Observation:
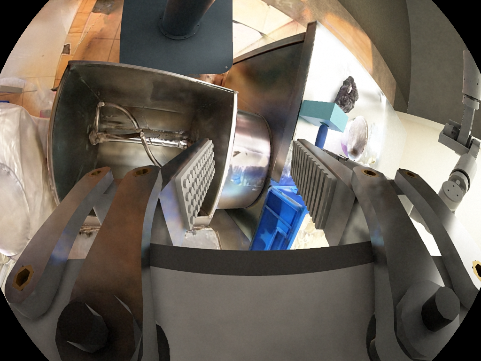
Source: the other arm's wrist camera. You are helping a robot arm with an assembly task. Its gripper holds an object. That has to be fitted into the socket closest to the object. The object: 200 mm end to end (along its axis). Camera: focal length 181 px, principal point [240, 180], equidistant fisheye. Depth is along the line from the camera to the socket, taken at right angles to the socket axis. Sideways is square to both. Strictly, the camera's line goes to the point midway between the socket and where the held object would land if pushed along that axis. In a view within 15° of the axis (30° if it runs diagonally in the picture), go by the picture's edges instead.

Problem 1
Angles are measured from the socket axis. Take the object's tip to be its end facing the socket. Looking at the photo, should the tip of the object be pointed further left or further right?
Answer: It should be pointed further right.
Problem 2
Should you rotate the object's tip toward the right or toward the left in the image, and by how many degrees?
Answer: Toward the right, 5°
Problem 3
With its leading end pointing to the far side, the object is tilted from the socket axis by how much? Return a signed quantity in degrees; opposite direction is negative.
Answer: -6
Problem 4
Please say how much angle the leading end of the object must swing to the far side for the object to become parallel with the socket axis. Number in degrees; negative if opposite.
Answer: 6
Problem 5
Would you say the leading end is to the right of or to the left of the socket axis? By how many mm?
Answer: Unclear from this view: somewhere between 5.0 mm left and 7.0 mm right. A closer look or another angle would help.
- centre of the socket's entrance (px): [324, 124]
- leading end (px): [324, 124]
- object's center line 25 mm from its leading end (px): [322, 133]
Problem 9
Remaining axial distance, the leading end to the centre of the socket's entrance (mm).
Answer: Can't tell exactly at this size: about 0 to 18 mm. A closer look would help.
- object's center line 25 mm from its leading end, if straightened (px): [321, 133]
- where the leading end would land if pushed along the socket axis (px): [324, 124]
